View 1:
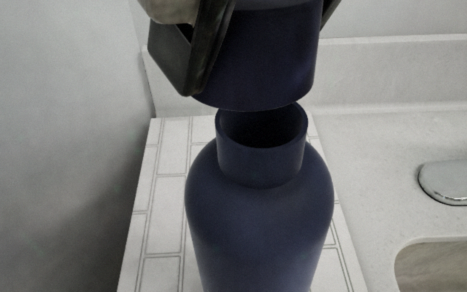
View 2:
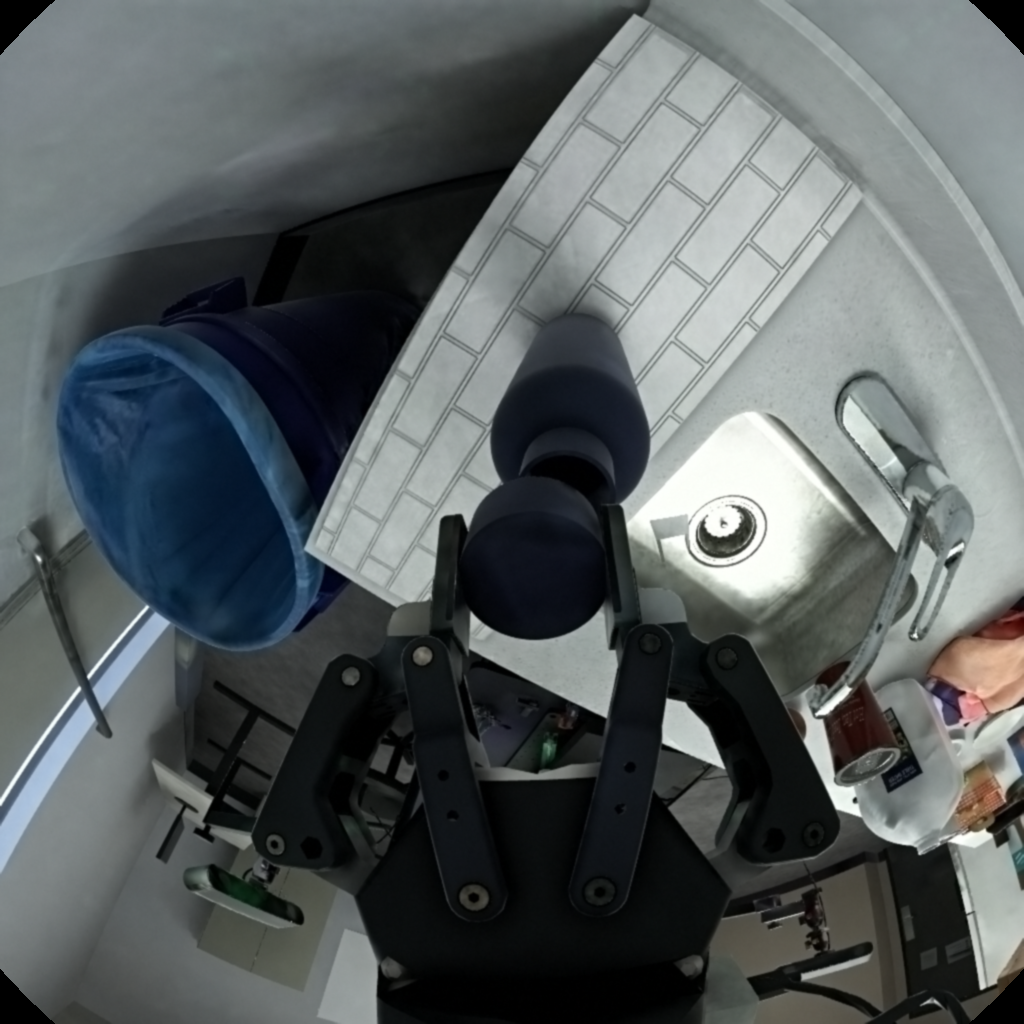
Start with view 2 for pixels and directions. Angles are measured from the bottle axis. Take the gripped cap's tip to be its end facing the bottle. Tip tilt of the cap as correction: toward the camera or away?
As correction, the tip should be tilted 8° toward the camera.

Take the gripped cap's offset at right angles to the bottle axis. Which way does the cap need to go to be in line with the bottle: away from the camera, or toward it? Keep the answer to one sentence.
It needs to go toward the camera.

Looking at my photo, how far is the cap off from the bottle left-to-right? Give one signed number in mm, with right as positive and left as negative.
-8.3 mm

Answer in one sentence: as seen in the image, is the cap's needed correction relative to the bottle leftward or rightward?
Its needed correction is rightward.

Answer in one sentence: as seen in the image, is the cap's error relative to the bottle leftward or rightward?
Its error is leftward.

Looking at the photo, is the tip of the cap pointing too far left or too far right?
It's pointing too far left.
